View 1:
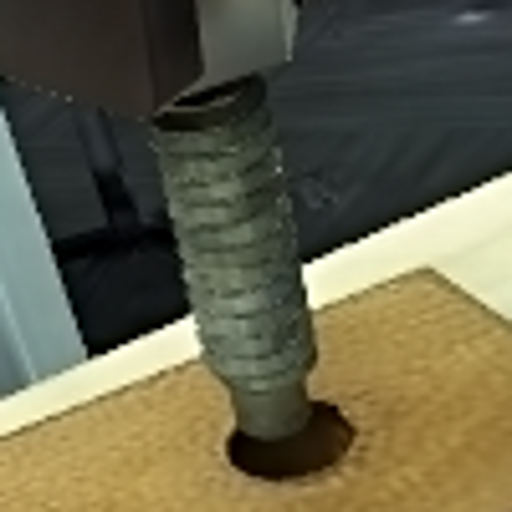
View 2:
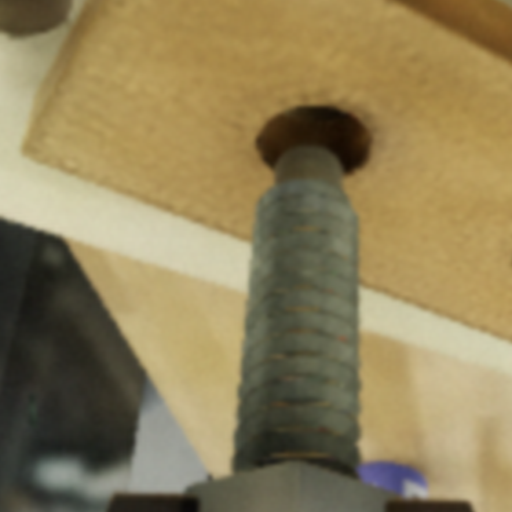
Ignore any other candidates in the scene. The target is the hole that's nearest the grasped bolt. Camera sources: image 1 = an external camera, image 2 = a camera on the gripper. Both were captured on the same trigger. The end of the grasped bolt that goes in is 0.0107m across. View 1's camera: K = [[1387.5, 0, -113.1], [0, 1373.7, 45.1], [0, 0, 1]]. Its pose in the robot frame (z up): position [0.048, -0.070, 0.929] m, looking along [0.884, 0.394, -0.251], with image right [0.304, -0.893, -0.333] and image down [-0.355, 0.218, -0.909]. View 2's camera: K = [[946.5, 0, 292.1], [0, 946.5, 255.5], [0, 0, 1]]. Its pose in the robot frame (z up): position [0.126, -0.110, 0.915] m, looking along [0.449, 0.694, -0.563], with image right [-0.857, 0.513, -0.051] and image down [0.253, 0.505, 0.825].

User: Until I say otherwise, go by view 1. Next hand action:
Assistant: Swing the grasped bolt's rear end 4° left and 5° to the far side, pivoting on its leading end. Shift the grasped bolt 0.9 mm right and 1.7 mm to the near side. Then guide it straight in.
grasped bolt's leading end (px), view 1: (273, 417)
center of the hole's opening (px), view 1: (289, 438)
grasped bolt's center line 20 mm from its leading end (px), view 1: (237, 248)
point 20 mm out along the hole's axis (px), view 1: (233, 262)
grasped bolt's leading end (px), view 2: (308, 167)
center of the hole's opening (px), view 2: (315, 146)
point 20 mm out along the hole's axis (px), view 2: (307, 303)
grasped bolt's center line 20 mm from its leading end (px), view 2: (302, 312)
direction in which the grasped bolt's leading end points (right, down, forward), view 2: [0.04, -0.75, 0.66]
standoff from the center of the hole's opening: 1.5 mm
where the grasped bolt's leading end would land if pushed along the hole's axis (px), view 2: (309, 156)
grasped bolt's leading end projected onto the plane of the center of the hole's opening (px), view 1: (277, 430)
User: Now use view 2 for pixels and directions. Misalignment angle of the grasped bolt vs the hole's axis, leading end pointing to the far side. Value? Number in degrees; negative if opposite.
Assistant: 7
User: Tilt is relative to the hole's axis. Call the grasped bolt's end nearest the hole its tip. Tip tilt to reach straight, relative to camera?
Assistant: 7° toward the camera.
